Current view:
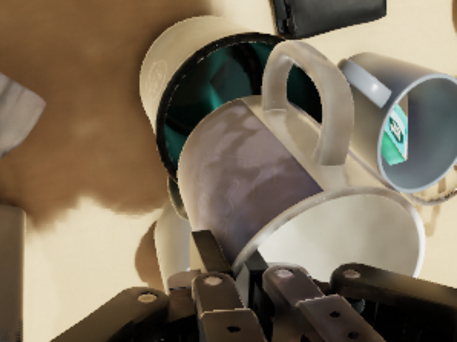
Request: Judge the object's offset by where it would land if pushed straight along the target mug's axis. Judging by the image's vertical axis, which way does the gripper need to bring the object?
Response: Up
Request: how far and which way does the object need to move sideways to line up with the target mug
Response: 10 mm right
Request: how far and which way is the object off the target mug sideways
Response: 10 mm left
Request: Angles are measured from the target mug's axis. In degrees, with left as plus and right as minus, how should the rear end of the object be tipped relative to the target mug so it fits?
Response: -3°
